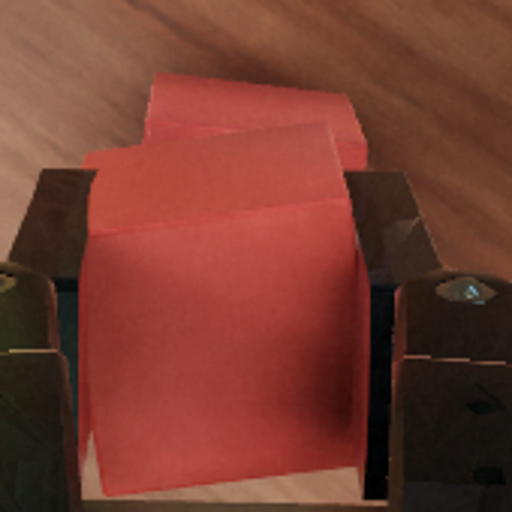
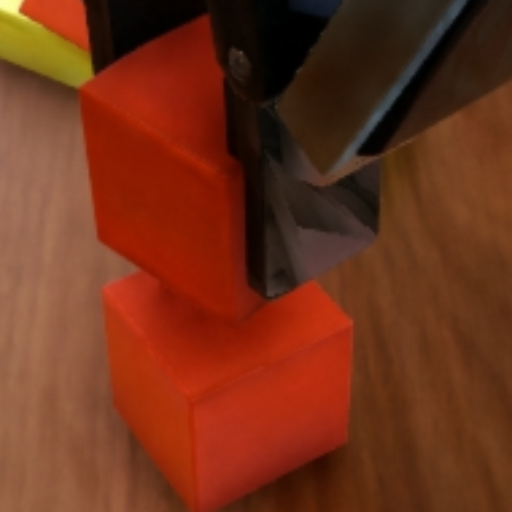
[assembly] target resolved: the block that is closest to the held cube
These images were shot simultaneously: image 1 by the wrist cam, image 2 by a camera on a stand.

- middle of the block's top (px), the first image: (242, 244)
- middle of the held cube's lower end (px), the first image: (222, 249)
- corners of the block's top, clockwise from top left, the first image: (143, 117), (371, 145), (338, 366), (117, 340)
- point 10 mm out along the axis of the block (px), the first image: (244, 271)
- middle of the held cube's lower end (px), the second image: (228, 235)
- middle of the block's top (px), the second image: (225, 303)
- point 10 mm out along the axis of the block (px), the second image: (223, 258)
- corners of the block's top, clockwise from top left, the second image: (97, 285), (256, 216), (356, 322), (189, 402)
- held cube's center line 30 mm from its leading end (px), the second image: (220, 81)
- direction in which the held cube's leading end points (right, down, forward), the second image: [0.04, 0.70, 0.71]
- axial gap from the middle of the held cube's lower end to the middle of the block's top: 10.9 mm
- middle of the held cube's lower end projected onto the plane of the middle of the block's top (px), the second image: (230, 285)
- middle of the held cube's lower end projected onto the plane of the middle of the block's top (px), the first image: (222, 220)

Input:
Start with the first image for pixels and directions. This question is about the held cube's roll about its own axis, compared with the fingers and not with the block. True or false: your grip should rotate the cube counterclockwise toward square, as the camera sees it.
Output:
False

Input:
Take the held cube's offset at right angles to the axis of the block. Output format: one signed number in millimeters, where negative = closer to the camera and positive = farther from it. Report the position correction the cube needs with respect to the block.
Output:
3.3

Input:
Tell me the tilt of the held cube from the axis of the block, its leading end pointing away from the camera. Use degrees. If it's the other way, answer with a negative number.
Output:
-1

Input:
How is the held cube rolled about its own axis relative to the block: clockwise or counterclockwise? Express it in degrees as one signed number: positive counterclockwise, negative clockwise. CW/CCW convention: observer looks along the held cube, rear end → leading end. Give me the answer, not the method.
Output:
15

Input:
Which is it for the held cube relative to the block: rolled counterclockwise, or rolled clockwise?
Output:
counterclockwise

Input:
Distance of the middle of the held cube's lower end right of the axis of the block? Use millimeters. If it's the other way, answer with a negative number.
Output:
-2.4

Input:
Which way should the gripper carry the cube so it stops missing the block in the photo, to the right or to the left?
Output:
It should carry it to the right.

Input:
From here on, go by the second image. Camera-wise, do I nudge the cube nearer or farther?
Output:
nearer
